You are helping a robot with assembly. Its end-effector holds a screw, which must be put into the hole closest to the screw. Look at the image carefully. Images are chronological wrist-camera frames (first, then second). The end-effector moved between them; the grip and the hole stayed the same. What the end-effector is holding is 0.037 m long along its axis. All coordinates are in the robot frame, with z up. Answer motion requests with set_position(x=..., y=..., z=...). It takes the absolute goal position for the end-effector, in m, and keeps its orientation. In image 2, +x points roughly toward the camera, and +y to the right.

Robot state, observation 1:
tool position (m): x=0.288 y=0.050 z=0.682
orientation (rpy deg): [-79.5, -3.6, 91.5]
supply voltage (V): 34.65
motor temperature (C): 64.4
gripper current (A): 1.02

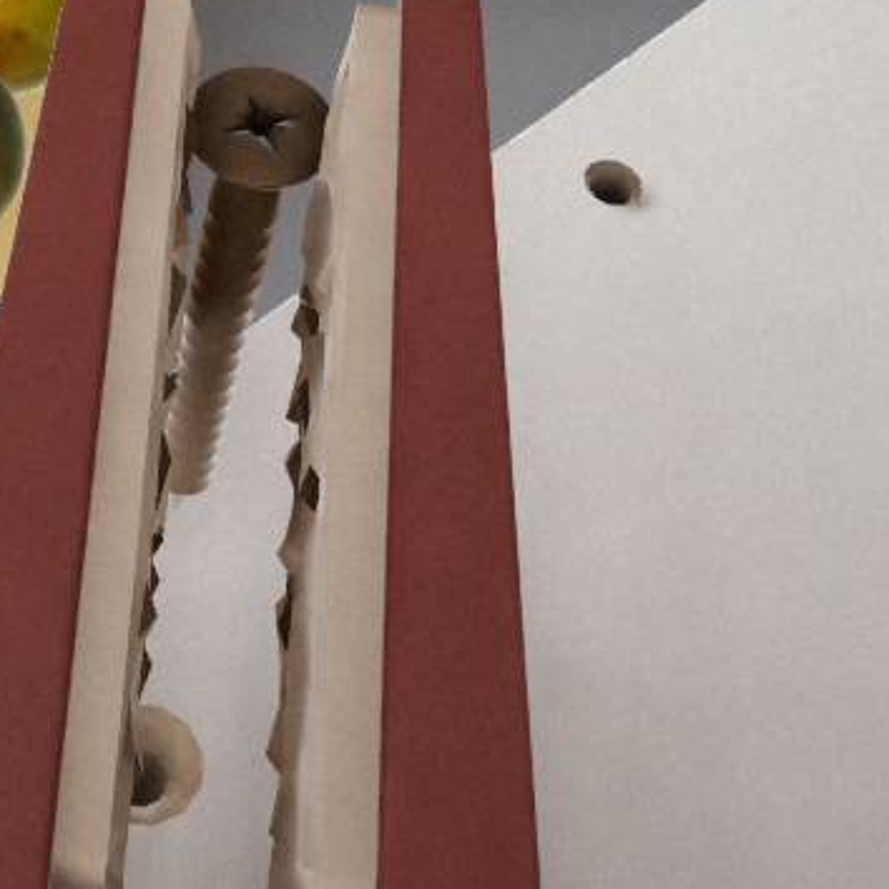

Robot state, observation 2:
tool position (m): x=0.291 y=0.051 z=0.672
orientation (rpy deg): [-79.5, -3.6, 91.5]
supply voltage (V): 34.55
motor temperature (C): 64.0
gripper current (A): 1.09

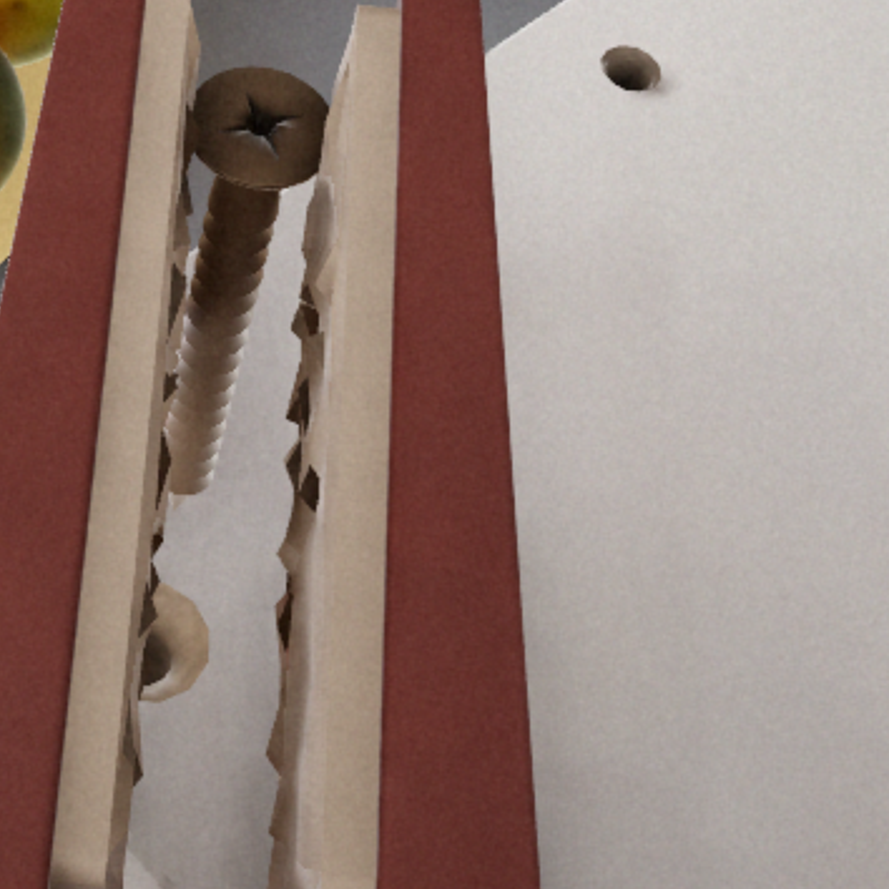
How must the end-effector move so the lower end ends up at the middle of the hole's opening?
set_position(x=0.297, y=0.050, z=0.667)
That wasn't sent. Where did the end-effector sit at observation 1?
x=0.288 y=0.050 z=0.682
